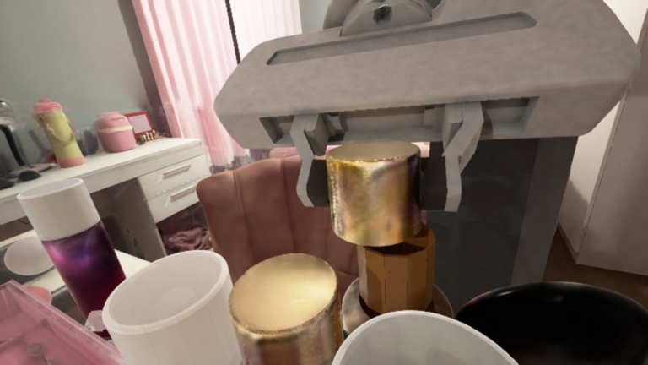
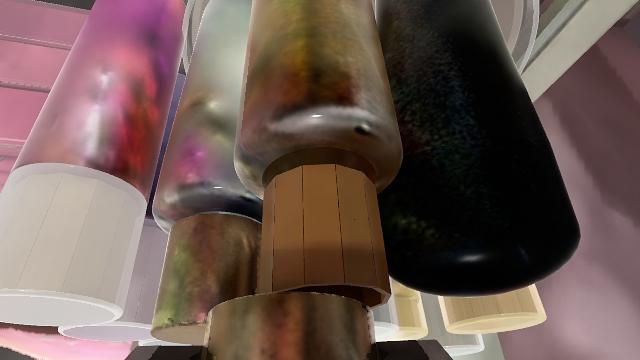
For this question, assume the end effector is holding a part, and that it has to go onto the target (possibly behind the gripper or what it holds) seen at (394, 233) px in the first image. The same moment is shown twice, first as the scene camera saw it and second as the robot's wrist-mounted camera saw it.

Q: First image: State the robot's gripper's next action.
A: Swing the part's rear end 3° closer to the camera, pivoting on its leading end. Move the part 9 mm right and 3 mm closer to the camera. Then slide it straight on.
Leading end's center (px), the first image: (375, 222)
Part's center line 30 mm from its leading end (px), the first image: (372, 159)
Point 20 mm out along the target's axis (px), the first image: (394, 193)
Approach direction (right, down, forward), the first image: [0.09, 0.93, 0.37]
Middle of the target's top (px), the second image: (325, 302)
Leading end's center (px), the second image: (291, 317)
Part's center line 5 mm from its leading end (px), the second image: (291, 339)
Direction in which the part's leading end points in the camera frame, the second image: [-0.03, -0.81, 0.58]
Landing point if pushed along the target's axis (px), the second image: (291, 302)
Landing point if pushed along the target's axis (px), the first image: (375, 229)

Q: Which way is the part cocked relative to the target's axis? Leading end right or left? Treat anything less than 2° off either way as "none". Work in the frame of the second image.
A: none
